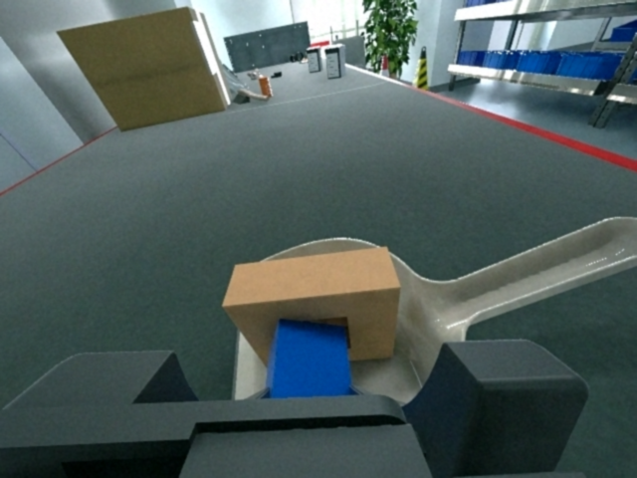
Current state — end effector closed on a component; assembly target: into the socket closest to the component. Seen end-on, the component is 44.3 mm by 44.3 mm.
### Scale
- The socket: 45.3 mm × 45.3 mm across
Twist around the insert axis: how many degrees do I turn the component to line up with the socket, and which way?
24°, counterclockwise
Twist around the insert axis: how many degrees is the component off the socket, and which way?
24°, clockwise
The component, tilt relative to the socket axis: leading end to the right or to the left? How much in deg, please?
Left, 1°
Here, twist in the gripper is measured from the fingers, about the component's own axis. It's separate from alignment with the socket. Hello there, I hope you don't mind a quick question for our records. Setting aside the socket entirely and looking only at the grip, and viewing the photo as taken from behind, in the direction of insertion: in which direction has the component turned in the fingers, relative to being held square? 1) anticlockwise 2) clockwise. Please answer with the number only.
2
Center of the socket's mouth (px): (317, 336)
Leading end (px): (305, 338)
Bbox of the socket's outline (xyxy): [278, 316, 351, 353]
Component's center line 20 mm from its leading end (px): (304, 368)
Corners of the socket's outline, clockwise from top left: (278, 323), (347, 316), (351, 348), (293, 353)
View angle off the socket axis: 63°
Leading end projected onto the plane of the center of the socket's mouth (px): (305, 337)
